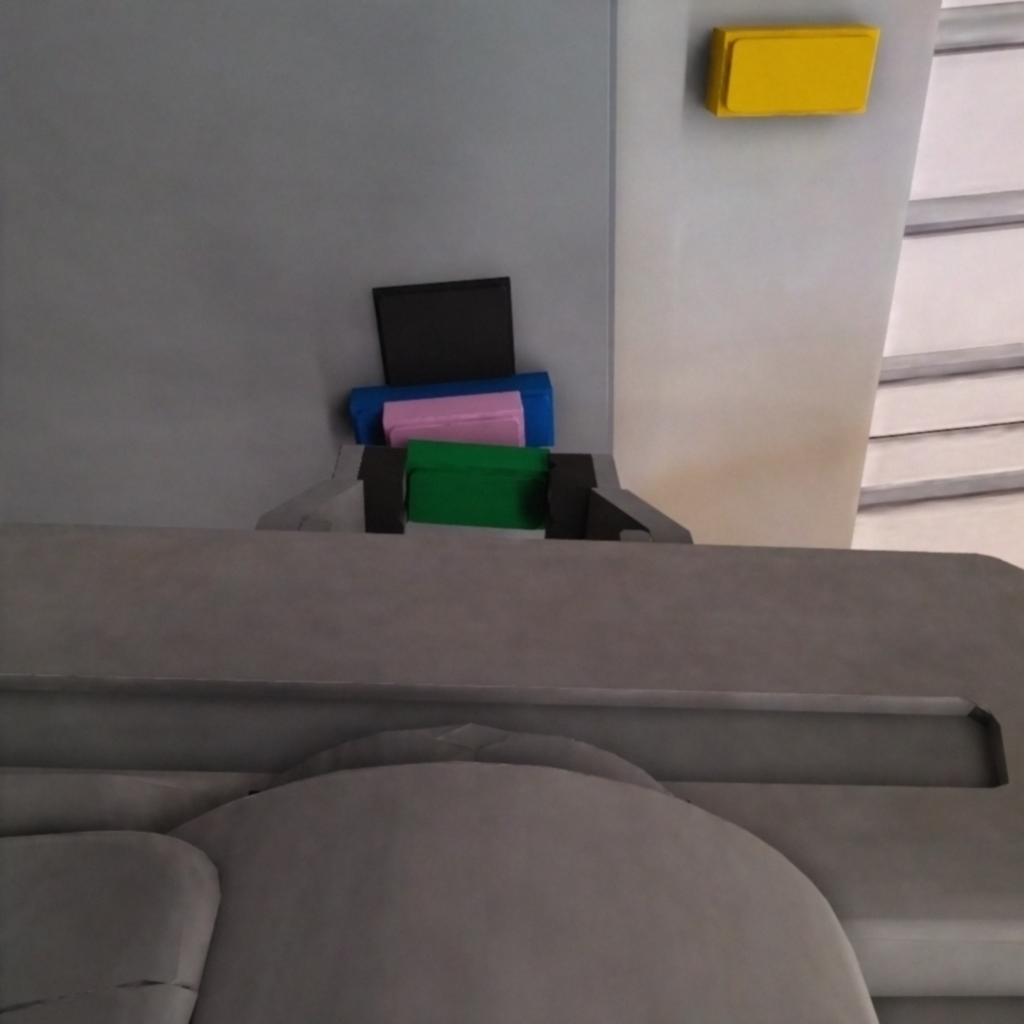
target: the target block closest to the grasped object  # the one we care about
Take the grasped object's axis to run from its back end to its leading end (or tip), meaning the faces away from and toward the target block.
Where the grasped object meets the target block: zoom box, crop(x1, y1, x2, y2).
crop(320, 330, 580, 590)
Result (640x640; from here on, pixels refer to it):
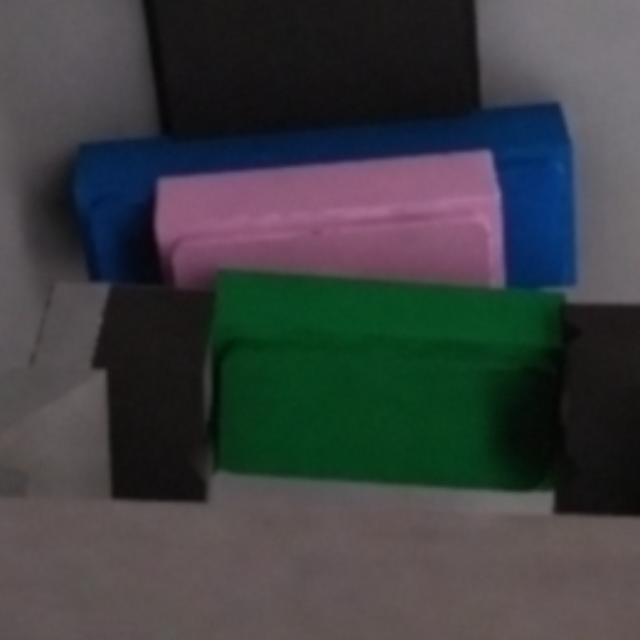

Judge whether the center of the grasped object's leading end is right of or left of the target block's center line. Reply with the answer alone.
Right

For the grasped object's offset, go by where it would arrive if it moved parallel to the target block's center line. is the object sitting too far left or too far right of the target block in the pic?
too far right

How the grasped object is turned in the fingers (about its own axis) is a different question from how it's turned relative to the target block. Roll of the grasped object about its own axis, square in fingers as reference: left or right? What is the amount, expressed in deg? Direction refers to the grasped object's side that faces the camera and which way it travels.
2° right

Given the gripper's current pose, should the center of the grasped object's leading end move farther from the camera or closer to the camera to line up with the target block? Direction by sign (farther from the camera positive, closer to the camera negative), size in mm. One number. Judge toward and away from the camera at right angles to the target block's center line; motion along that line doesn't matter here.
-4.2

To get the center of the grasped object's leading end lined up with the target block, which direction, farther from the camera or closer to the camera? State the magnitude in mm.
4.2 mm closer

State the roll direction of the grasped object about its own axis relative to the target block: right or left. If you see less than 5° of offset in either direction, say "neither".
Right

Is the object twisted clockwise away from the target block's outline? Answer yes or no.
Yes

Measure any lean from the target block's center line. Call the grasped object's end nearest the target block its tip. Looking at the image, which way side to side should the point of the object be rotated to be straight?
Left

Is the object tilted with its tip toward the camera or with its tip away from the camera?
It's tilted 2° with its tip toward the camera.

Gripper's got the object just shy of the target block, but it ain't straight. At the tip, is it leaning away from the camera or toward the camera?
Toward

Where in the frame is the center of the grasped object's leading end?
x=387, y=353

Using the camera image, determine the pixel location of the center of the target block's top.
x=335, y=296

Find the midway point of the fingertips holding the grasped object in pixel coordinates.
x=387, y=353

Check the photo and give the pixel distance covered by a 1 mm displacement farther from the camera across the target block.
9.3

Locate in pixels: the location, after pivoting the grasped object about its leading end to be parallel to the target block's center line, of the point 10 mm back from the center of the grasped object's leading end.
x=393, y=410

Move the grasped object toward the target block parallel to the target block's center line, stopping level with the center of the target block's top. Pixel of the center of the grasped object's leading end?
x=384, y=330

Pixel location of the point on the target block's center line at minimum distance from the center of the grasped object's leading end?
x=337, y=318
